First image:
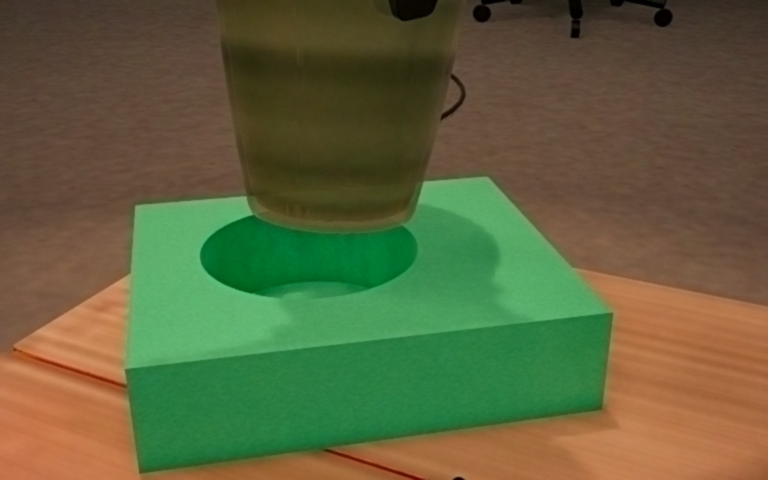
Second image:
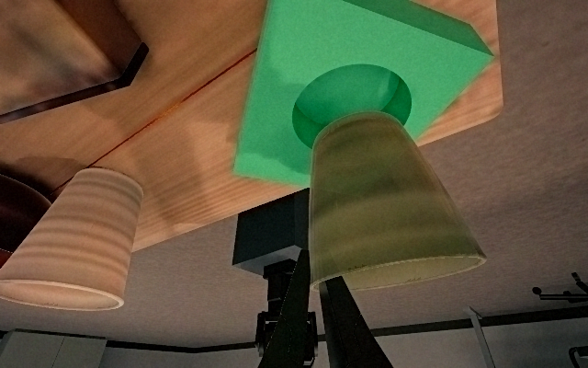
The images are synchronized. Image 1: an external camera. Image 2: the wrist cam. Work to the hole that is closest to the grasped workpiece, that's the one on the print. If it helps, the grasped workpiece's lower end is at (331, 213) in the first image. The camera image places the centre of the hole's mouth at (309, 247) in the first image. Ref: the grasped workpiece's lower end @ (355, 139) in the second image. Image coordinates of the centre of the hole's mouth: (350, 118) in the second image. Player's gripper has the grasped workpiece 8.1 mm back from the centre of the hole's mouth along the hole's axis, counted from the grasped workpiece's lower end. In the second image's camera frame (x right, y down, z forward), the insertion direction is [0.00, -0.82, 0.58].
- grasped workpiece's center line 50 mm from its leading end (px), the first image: (338, 59)
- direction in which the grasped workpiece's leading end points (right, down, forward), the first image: [-0.06, 0.96, 0.27]
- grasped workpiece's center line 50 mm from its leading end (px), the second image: (375, 215)
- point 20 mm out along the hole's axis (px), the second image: (354, 142)
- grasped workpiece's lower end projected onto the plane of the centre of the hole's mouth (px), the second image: (354, 130)
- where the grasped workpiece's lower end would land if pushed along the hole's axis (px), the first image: (332, 236)
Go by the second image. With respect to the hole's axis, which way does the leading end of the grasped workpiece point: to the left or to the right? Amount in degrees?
left, 4°
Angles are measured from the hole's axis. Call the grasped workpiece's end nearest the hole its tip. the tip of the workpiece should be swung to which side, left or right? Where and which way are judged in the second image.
right
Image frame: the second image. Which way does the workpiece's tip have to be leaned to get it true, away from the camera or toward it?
Away
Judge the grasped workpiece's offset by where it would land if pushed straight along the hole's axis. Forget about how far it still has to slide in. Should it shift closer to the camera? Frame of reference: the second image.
Yes
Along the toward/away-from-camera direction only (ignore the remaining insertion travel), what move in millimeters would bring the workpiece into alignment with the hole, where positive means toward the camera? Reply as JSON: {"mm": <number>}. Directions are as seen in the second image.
{"mm": 11.1}
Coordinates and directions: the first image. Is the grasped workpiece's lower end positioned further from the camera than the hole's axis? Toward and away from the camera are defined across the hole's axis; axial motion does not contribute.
yes
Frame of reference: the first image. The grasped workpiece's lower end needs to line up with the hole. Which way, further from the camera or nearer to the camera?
nearer
